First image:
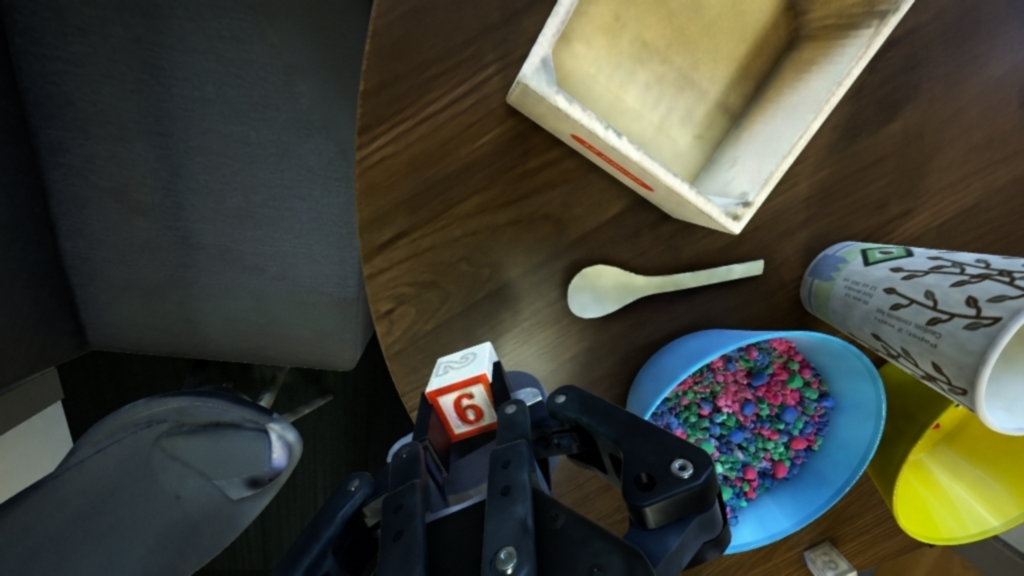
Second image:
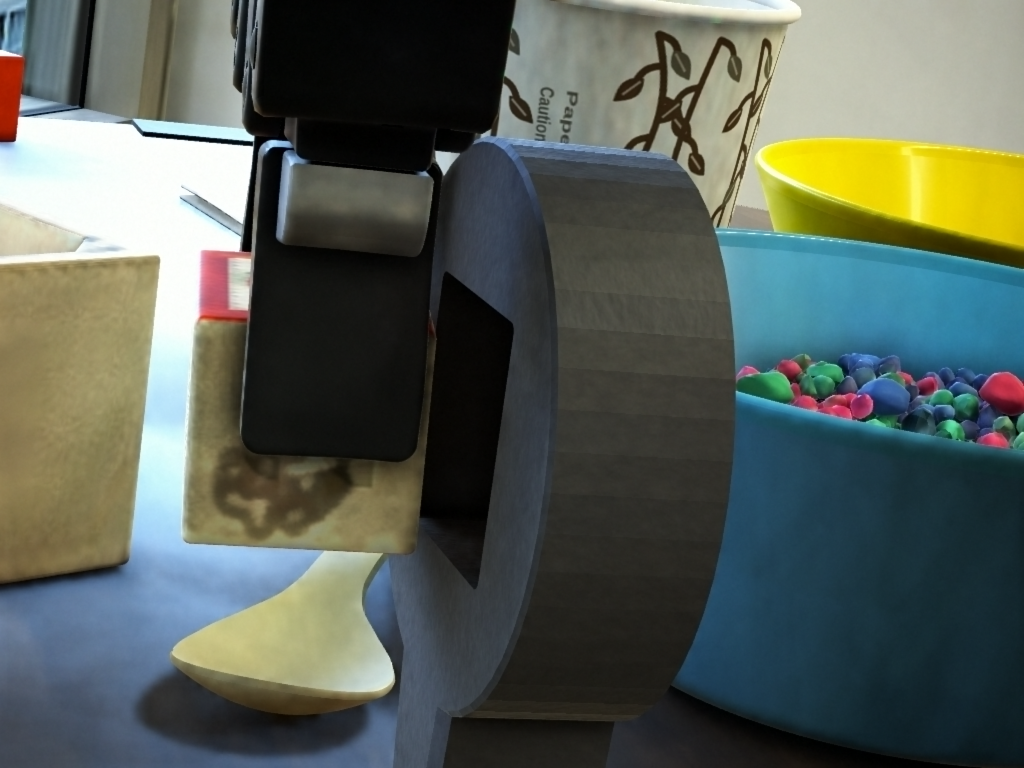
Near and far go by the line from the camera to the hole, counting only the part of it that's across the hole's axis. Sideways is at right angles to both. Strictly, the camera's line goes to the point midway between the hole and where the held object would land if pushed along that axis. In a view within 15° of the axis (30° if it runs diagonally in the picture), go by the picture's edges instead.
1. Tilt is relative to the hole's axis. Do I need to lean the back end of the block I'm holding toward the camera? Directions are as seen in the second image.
Yes.
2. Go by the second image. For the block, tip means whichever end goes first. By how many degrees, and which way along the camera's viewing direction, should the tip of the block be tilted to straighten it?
9.9° away from the camera
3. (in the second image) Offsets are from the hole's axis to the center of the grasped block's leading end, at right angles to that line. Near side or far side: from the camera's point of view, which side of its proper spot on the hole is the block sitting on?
Far side
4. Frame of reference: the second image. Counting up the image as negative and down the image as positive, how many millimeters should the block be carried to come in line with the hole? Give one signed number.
+2 mm
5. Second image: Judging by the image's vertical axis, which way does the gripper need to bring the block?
Down
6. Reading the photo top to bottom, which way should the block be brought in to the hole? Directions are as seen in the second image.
Toward the bottom
